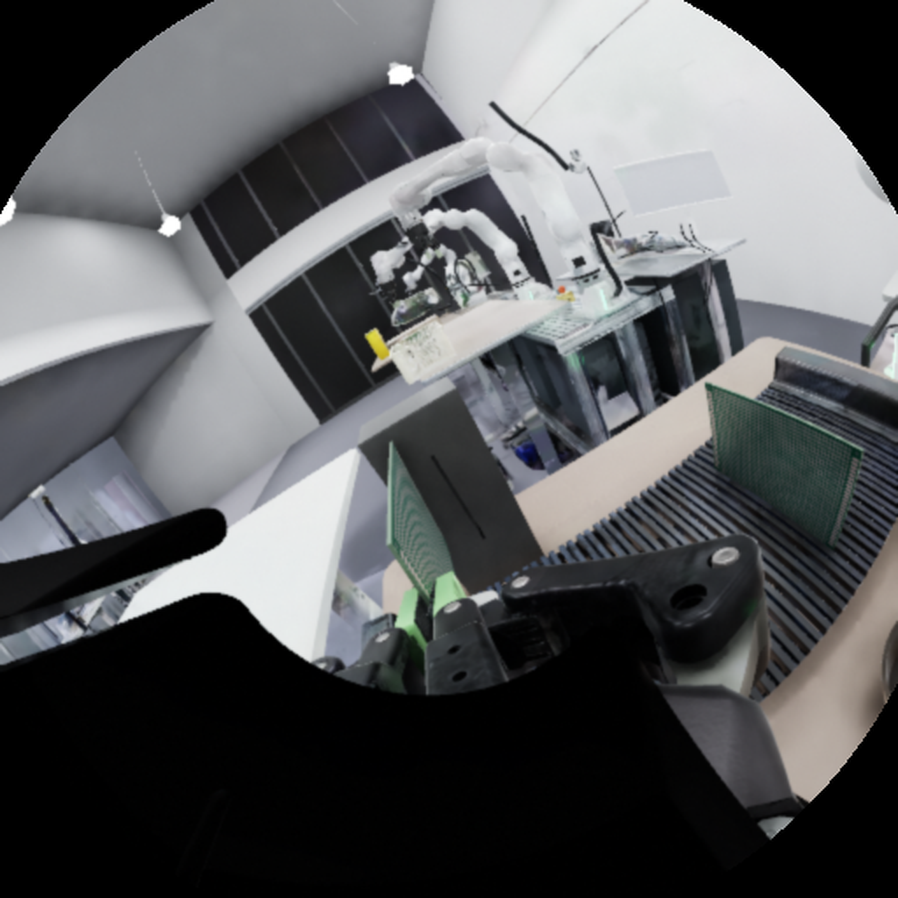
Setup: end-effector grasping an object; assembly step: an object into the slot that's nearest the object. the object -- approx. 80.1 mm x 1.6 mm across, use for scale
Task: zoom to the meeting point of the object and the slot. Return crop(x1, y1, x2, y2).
crop(230, 370, 510, 650)
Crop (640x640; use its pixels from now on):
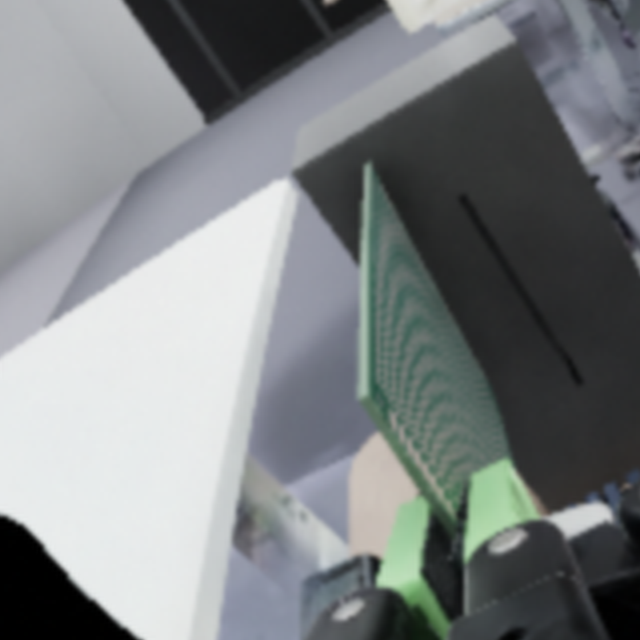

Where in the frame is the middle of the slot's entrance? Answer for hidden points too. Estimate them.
(526, 298)

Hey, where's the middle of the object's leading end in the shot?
(432, 285)

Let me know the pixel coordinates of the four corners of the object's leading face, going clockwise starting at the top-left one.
(365, 165), (370, 162), (492, 390), (487, 392)

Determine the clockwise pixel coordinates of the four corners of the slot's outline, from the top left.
(457, 197), (464, 193), (584, 383), (578, 386)

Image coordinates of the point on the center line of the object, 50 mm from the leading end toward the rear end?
(448, 371)

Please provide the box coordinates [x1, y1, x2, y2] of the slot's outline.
[457, 193, 584, 386]

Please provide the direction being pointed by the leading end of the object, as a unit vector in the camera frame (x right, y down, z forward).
[-0.15, -0.27, 0.95]

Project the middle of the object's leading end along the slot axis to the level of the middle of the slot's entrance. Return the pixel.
(430, 275)

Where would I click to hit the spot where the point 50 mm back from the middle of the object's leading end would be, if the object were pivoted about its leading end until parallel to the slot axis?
(453, 392)

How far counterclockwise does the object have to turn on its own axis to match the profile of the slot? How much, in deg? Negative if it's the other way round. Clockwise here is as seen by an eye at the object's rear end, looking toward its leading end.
5

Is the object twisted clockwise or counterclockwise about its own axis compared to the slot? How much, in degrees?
clockwise, 5 deg

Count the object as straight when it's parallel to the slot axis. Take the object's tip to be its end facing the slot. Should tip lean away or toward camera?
toward

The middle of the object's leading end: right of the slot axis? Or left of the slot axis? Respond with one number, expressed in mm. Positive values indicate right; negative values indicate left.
-25

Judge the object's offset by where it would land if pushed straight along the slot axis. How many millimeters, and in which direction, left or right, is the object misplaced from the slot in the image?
25 mm, left

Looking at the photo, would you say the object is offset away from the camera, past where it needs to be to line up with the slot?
No

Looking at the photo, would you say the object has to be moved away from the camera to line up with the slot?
Yes
